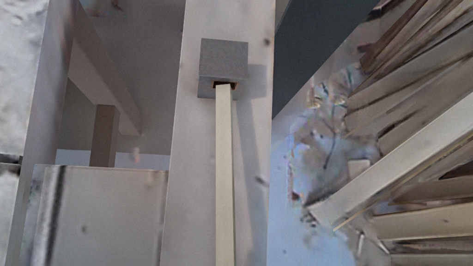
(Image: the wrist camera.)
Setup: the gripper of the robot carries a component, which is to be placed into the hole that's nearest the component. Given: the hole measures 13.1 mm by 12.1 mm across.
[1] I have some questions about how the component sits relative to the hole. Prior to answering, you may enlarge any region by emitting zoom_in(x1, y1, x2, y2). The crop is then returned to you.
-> zoom_in(170, 50, 270, 150)
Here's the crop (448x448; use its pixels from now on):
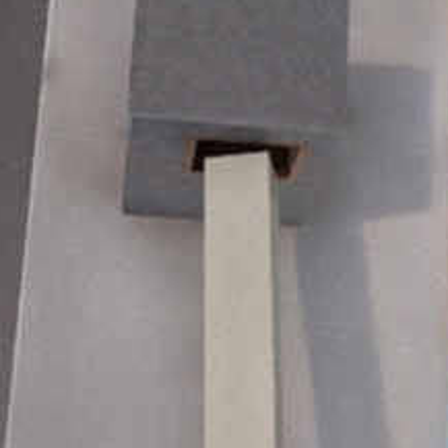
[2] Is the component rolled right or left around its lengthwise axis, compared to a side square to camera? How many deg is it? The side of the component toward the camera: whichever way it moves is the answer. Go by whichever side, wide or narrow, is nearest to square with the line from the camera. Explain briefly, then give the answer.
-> Across its leading end, its midline runs from (210, 173) to (272, 167)
Square to the camera, that would run from (209, 170) to (273, 170)
So it's rolled about 10° left
Answer: left, 10°
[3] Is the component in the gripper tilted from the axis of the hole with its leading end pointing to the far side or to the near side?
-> far side
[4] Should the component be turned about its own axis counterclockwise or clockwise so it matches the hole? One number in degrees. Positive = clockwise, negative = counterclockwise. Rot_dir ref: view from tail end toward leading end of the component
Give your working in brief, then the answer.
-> Across its leading end, its midline runs from (210, 173) to (272, 167)
Matched to the hole, that would run from (209, 168) to (273, 171)
So it's rolled about 16° counterclockwise
Answer: 16
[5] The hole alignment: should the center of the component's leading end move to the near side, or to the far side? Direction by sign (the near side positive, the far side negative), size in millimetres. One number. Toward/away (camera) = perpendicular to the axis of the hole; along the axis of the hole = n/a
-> -5.1
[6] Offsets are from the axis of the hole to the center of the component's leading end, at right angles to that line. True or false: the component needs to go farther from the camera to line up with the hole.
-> True
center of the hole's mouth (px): (244, 159)
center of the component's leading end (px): (241, 170)
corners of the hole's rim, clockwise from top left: (196, 138), (300, 147), (288, 178), (190, 171)
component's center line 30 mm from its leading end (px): (244, 385)
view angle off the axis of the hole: 70°
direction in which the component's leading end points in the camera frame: [-0.03, -0.90, 0.44]
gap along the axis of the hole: 3.3 mm
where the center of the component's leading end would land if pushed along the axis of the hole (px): (242, 145)
